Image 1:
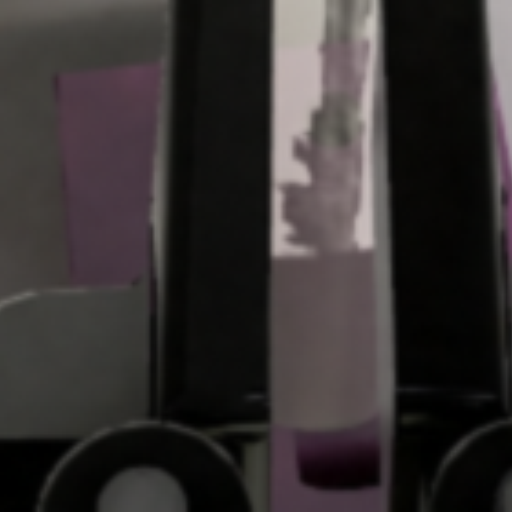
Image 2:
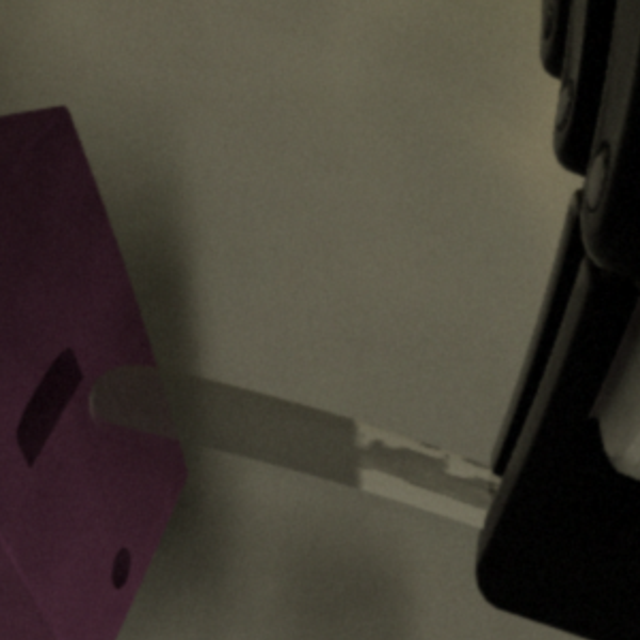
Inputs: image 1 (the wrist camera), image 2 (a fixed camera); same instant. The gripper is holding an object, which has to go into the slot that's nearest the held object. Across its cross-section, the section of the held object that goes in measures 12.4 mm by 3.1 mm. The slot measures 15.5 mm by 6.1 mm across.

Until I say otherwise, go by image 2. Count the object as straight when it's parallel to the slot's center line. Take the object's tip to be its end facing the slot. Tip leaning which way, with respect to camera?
Toward the camera.
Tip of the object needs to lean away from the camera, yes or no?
Yes
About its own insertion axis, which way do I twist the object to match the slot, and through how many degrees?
Counterclockwise, through 9 degrees.
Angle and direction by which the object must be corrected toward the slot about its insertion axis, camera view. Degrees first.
9° counterclockwise
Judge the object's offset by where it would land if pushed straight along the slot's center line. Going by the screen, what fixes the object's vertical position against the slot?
Bring it lower
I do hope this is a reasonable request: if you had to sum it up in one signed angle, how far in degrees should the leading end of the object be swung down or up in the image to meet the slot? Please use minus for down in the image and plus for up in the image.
-10°
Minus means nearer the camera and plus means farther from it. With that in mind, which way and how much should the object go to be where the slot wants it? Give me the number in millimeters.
-6.2 mm
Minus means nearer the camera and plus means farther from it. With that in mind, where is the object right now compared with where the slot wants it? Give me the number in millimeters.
+6.2 mm
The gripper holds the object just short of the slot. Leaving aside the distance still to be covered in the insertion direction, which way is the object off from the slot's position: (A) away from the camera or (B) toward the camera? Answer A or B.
A
